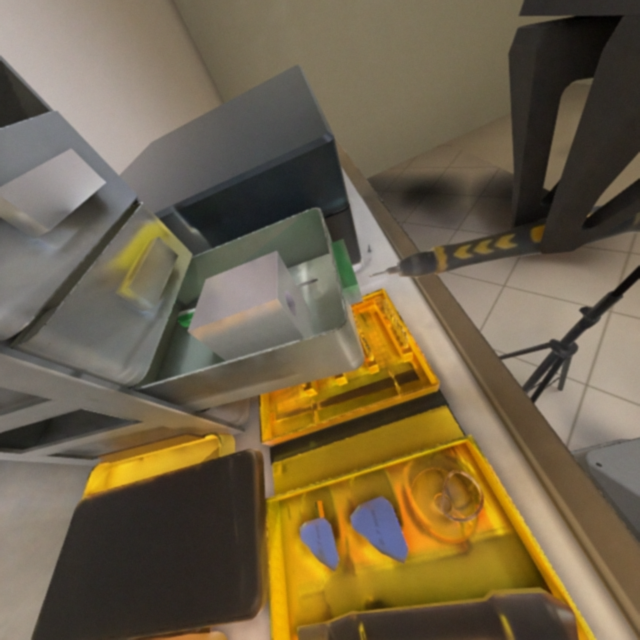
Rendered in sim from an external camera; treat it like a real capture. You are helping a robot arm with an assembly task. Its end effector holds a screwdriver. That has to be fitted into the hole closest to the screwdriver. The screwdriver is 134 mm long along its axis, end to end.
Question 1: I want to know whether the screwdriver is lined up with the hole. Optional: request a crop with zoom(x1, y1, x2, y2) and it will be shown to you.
zoom(250, 160, 500, 410)
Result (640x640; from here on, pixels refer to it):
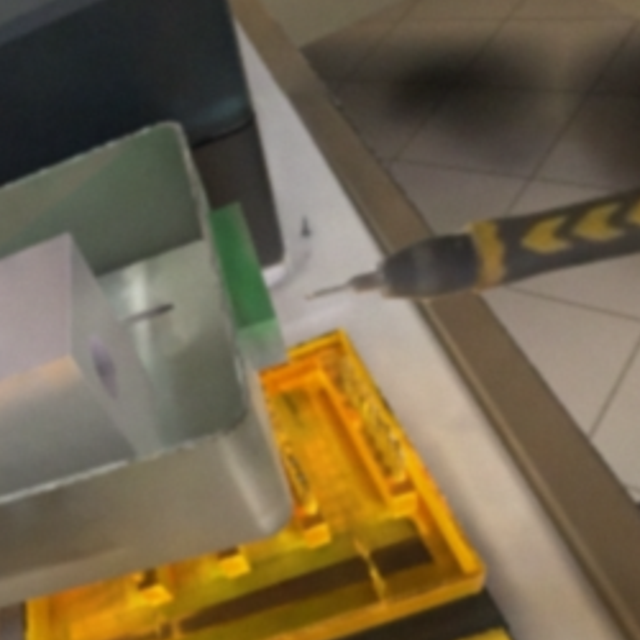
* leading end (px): (305, 297)
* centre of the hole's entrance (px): (105, 368)
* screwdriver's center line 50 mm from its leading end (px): (541, 244)
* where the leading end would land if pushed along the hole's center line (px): (106, 368)
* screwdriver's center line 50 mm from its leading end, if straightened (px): (529, 216)
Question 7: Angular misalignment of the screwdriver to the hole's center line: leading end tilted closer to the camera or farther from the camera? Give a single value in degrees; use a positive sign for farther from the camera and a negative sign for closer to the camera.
3
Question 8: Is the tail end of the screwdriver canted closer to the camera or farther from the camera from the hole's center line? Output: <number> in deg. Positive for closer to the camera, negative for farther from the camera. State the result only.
3
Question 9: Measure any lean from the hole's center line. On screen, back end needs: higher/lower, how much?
Higher, 7°
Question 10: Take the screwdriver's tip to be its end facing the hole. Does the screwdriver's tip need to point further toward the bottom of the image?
Yes
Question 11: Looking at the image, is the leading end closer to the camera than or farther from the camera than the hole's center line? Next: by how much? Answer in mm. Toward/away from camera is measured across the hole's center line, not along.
Can't tell exactly from this view: probably between 6 mm closer and 5 mm farther. I'd look again from closer, or from another side.
